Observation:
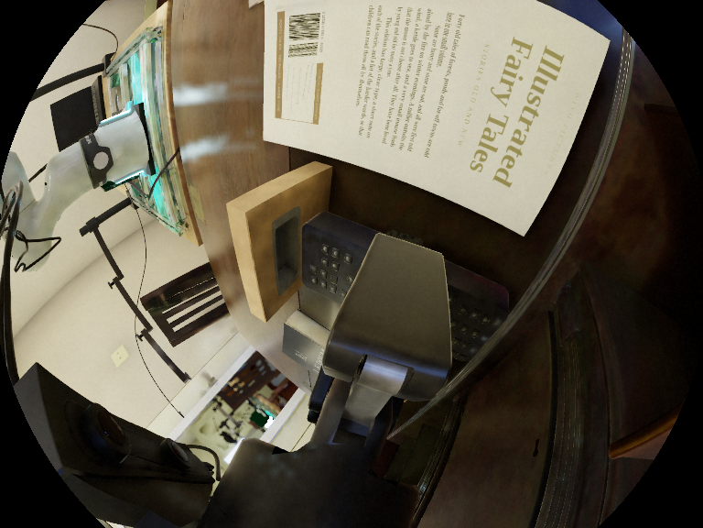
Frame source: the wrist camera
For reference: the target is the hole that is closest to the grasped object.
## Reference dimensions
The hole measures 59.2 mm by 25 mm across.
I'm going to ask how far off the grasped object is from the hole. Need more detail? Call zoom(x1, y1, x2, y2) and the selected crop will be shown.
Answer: zoom(260, 130, 550, 420)
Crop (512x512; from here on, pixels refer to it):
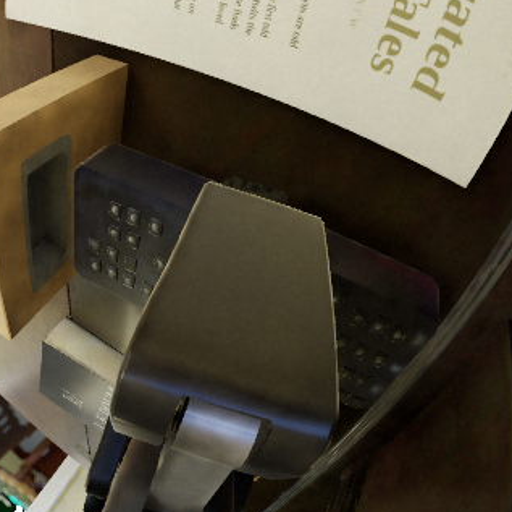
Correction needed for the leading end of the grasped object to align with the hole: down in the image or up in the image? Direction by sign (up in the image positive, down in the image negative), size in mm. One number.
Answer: -10.9
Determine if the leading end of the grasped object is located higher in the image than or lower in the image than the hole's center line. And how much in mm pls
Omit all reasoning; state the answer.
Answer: 10.9 mm higher
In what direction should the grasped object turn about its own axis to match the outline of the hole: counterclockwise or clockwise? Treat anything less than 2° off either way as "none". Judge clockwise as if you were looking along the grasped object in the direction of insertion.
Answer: none
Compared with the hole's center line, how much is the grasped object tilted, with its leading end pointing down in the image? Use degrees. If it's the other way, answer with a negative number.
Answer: 1
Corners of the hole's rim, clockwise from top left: (25, 176), (67, 147), (67, 251), (35, 282)
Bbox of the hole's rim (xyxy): [25, 147, 67, 282]
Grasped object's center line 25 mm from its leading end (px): (141, 233)
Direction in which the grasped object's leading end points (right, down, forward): [-0.88, -0.40, 0.27]
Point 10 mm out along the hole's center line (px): (67, 228)
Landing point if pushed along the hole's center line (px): (58, 194)
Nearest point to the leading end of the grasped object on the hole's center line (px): (78, 234)
